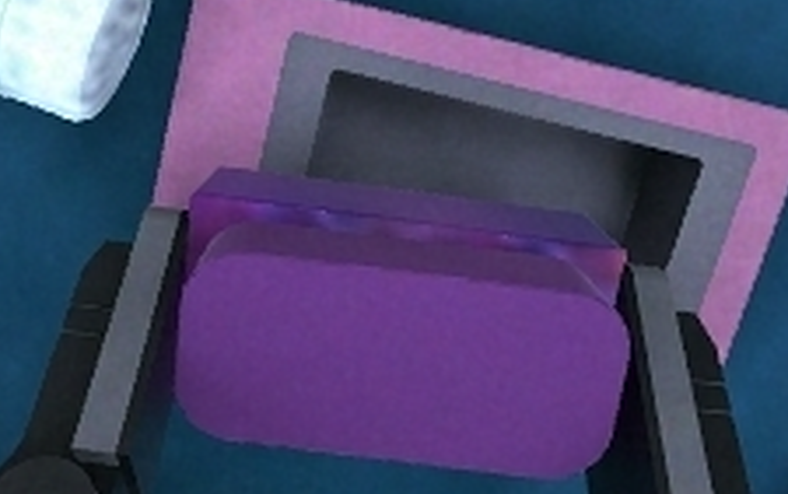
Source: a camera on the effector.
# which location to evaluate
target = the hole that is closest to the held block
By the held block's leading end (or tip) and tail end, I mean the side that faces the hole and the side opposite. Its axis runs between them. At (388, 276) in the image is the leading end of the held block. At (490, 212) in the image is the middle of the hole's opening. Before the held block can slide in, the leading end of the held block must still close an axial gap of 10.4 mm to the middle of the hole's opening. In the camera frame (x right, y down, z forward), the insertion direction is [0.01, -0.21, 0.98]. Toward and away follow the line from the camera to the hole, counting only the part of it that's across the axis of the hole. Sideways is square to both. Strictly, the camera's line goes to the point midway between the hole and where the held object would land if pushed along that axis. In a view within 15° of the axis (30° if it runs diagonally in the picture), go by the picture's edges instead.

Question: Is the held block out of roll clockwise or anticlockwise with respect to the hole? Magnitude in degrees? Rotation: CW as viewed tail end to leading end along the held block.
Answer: 6.3° anticlockwise
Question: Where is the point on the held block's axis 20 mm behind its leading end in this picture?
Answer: (396, 321)
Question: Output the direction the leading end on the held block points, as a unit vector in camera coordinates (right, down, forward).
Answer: [0.02, -0.21, 0.98]
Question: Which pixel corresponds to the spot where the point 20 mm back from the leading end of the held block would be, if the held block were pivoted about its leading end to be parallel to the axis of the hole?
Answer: (397, 321)
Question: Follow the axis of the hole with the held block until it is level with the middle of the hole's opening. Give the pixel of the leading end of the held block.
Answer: (384, 257)
